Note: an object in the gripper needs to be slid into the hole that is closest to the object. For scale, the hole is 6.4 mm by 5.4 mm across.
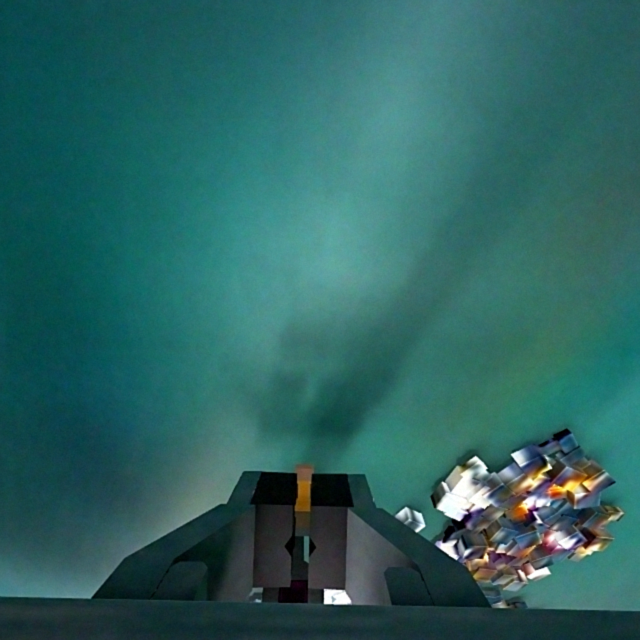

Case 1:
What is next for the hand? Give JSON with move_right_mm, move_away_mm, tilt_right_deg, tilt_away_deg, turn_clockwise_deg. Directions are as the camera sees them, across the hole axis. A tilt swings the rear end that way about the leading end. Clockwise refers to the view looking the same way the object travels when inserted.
{"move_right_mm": -1.6, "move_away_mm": -9.1, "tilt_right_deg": 1, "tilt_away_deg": -22, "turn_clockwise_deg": -2}
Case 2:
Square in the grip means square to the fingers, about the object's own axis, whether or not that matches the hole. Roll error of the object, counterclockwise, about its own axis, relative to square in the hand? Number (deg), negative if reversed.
0
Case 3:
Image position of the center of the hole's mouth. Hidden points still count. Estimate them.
(293, 595)
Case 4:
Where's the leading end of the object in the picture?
(302, 529)
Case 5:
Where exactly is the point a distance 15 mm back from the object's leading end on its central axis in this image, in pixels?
(304, 476)
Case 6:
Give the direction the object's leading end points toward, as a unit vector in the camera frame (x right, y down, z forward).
[-0.03, 1.00, 0.06]
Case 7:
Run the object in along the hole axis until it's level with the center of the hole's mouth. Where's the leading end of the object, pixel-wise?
(301, 554)
